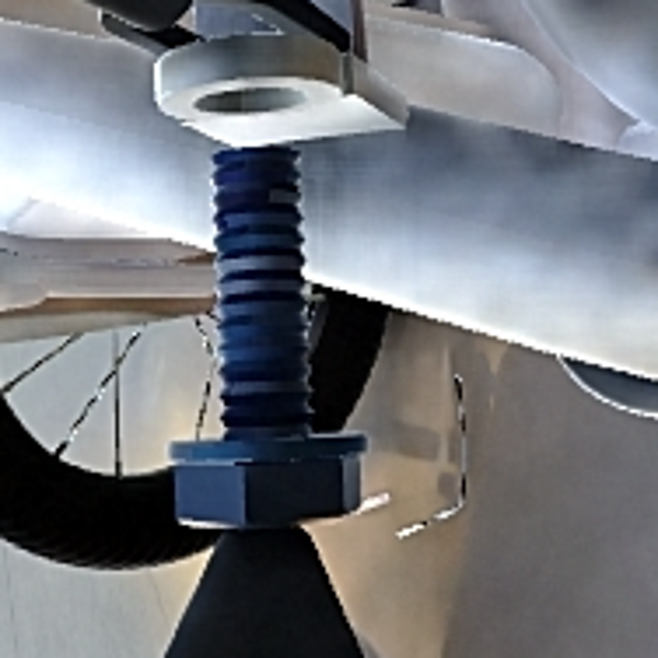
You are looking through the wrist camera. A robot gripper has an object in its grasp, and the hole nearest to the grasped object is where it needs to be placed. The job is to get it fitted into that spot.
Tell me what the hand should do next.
Move the object 3.2 mm to the far side. Then push it straight in.
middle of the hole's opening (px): (250, 101)
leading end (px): (255, 157)
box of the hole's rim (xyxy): [195, 87, 305, 114]
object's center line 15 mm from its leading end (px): (266, 403)
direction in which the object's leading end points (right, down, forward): [-0.05, -0.99, 0.12]
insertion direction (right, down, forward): [-0.06, -0.99, 0.09]
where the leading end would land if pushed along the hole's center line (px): (252, 88)
